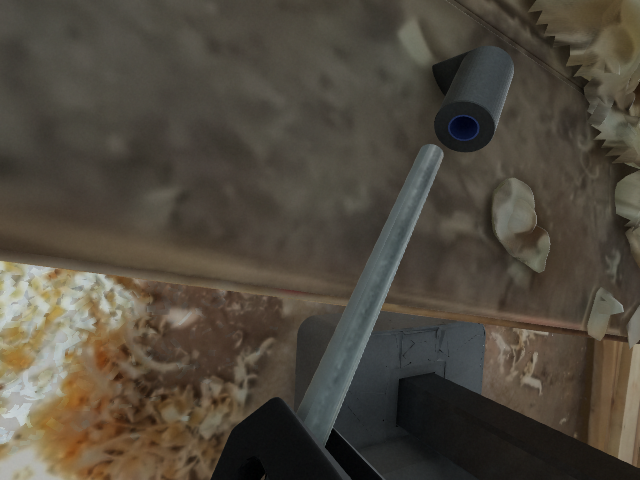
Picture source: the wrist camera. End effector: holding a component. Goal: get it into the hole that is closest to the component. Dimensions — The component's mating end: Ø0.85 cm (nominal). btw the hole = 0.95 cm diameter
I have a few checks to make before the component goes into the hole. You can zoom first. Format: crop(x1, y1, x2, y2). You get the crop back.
crop(370, 90, 490, 210)
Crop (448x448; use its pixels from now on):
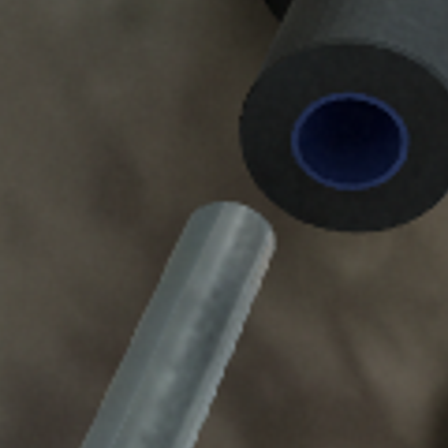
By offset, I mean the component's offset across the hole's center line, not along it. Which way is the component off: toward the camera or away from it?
Away from the camera, 4.7 mm.
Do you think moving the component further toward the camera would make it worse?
No
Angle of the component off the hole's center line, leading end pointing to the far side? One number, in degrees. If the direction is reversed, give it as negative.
-0.5
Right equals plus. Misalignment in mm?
-6.8 mm
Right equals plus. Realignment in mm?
6.8 mm
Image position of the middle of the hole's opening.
[349, 142]
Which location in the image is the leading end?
[231, 233]
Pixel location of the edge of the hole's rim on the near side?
[367, 101]
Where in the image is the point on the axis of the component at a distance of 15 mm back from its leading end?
[186, 335]
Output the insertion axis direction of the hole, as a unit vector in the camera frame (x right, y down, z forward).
[0.42, -0.71, 0.56]
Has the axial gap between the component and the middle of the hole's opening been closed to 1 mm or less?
No
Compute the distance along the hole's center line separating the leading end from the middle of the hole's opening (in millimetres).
12.5
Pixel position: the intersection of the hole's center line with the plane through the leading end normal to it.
[318, 220]
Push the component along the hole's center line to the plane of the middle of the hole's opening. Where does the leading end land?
[265, 157]
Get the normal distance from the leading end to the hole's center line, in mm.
8.2
